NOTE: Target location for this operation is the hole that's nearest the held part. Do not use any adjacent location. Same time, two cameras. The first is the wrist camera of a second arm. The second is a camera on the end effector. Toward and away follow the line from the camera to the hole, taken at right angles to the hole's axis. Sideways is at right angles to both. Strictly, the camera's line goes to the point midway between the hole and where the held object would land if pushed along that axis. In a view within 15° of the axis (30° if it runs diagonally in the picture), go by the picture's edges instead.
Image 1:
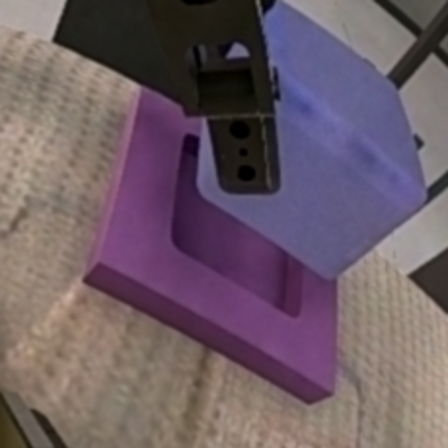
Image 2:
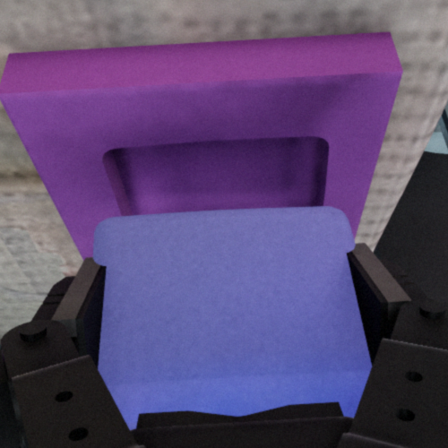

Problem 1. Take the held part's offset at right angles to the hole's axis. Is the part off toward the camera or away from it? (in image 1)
toward
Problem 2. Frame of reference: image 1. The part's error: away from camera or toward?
Toward the camera.
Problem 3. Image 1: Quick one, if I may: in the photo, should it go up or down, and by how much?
Down, 4.4 mm
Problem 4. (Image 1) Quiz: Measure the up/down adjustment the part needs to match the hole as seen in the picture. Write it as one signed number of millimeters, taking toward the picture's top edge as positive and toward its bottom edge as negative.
-4.4 mm
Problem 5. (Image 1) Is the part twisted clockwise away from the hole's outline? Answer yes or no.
Yes
